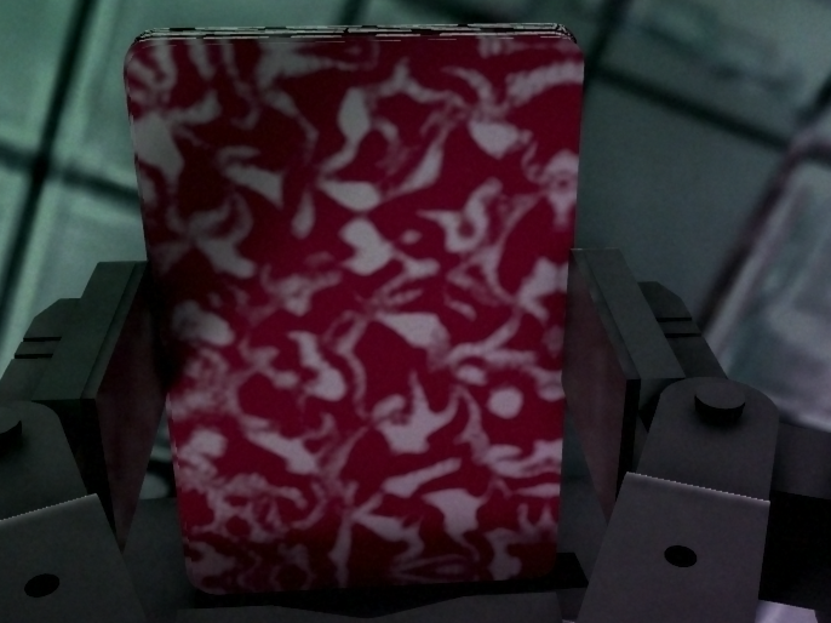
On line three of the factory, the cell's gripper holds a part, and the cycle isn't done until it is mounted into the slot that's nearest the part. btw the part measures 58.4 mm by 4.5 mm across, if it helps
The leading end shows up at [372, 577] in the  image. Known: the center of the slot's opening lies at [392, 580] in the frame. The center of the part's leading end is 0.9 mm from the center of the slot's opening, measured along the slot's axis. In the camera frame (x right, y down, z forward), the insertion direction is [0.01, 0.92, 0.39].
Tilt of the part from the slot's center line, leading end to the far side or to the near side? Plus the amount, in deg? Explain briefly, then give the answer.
If it were straight, the part would be seen about 52° from end-on
It's seen about 48° from end-on
Its rear end leans 52 - 48 = 4° to the near side, so its leading end points to the far side
=> far side, 4°

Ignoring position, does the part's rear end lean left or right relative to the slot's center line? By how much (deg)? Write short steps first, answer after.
Leading end at [372, 577]
50 mm back along its center line: [364, 302]
If it were straight, that would be at [363, 294]
The difference has a component of 1.1 px right
At about 7.04 px/mm, that's 1.1 / 7.04 = 0.2 mm
Its rear end leans asin(0.2 / 50) = 0° that way
=> 0°

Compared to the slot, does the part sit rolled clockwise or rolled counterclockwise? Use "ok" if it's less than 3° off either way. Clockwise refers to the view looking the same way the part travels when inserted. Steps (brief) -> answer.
Across its leading end, its midline runs from [197, 586] to [544, 569]
Matched to the slot, that would run from [197, 588] to [543, 567]
So it's rolled about 1° clockwise
=> ok
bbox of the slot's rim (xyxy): [192, 551, 590, 611]
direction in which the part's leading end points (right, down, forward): [0.00, 0.90, 0.44]
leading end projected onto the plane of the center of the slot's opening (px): [372, 582]
